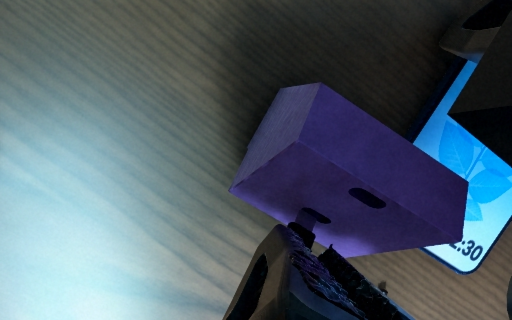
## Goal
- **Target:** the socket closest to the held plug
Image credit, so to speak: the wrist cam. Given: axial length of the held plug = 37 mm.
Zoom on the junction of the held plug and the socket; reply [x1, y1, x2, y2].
[260, 150, 360, 250]
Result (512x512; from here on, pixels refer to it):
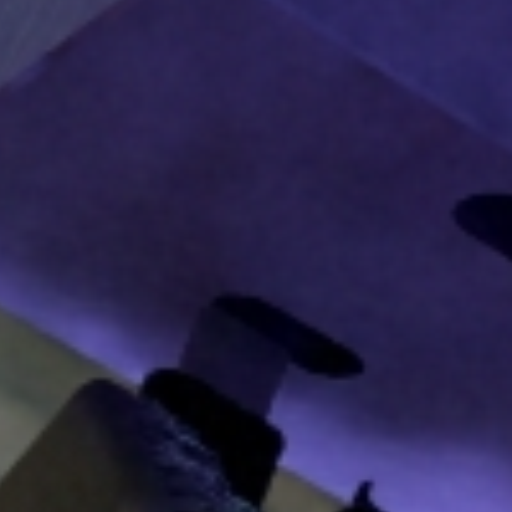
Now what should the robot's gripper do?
Move the held plug 3.1 mm right. Then guide it straight in.
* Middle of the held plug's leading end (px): (246, 331)
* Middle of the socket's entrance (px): (286, 336)
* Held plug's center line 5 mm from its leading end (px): (224, 387)
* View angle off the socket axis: 67°
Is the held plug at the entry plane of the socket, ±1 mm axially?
Yes
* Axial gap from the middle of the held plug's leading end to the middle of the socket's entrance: 0.6 mm
